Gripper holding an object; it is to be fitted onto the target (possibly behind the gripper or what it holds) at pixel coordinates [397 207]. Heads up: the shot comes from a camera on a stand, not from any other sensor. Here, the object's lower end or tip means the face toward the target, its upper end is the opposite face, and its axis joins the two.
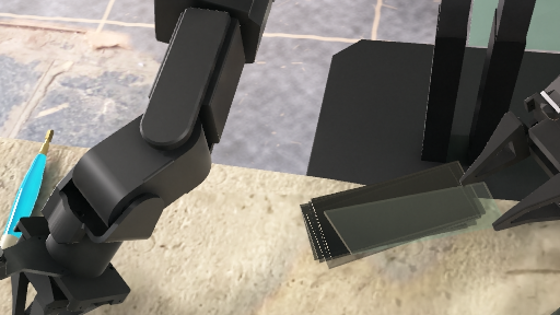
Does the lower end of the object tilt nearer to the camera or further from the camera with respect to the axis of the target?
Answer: Nearer

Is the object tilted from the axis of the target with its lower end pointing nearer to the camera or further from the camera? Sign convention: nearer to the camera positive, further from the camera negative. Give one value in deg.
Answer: 4

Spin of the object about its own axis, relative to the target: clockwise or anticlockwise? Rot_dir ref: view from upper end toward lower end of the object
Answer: Clockwise

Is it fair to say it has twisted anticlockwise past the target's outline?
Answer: No

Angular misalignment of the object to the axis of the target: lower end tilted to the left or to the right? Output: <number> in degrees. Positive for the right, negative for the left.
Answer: -6

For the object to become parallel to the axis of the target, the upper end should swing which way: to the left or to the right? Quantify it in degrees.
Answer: Left, 6°

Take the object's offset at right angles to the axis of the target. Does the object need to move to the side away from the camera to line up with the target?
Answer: Yes

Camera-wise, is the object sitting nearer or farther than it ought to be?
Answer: nearer

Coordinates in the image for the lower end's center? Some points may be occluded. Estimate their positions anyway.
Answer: (414, 219)

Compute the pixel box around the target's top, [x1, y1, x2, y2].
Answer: [311, 159, 486, 257]

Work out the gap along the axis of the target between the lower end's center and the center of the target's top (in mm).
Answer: 13.6 mm

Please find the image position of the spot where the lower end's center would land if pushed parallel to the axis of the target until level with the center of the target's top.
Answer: (413, 226)
